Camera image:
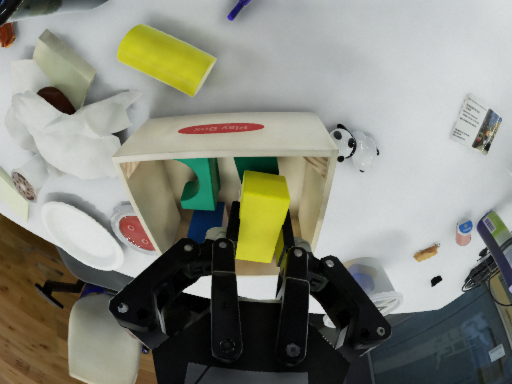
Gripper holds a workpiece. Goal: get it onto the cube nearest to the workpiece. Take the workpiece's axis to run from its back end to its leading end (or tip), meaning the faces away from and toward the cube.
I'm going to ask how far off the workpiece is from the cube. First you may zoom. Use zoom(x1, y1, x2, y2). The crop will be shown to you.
zoom(190, 150, 320, 280)
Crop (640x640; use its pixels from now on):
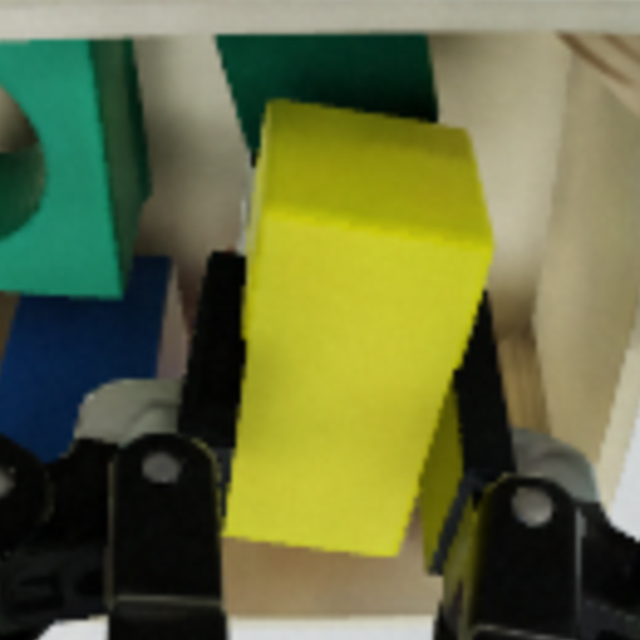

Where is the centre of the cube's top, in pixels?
(334, 250)

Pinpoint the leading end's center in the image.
(336, 280)

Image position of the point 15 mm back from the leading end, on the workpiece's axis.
(334, 343)

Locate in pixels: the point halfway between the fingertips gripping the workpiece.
(340, 317)

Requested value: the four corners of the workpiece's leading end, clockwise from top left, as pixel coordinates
(267, 96), (472, 128), (391, 428), (223, 406)

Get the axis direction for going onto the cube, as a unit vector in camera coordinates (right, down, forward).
[0.01, -0.64, 0.77]

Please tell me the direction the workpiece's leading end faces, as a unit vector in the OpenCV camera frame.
[0.03, -0.54, 0.84]

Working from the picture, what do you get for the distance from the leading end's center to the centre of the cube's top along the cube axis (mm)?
6.6

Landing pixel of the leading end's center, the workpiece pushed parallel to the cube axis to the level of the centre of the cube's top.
(336, 252)

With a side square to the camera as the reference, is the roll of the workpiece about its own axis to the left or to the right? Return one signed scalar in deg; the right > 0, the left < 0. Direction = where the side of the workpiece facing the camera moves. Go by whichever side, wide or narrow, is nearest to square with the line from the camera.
8

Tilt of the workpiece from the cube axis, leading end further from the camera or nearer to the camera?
further

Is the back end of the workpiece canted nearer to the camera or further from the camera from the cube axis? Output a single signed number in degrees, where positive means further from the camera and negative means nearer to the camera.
-7

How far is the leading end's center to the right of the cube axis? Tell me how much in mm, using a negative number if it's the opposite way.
0.2
